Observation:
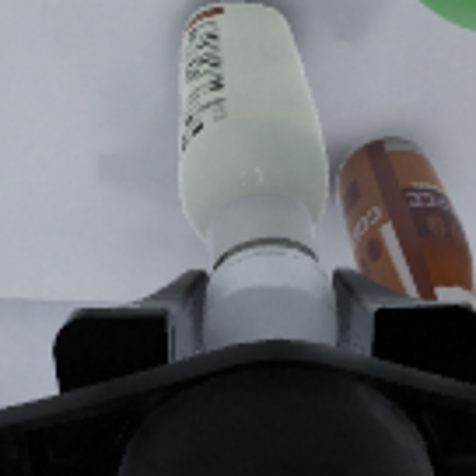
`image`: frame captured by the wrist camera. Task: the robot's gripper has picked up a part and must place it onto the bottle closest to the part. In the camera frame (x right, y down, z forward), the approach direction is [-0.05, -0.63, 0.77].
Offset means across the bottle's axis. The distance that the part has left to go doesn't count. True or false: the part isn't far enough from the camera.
False
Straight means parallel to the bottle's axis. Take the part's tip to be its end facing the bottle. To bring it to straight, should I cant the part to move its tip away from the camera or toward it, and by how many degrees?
Tip toward the camera, 16°
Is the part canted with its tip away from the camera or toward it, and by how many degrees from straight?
Tip away from the camera, 16°
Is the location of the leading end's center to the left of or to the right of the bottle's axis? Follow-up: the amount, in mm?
0 mm
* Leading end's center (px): (270, 301)
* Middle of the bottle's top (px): (266, 275)
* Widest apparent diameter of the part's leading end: 129 px
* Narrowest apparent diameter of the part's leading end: 103 px
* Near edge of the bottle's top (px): (261, 237)
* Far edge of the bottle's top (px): (270, 308)
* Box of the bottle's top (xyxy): [210, 236, 320, 309]
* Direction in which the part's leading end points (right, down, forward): [0.06, -0.41, 0.91]
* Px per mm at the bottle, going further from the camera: 2.1
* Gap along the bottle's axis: 7 mm
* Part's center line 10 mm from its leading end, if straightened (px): (273, 328)
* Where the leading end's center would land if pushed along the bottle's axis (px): (267, 283)
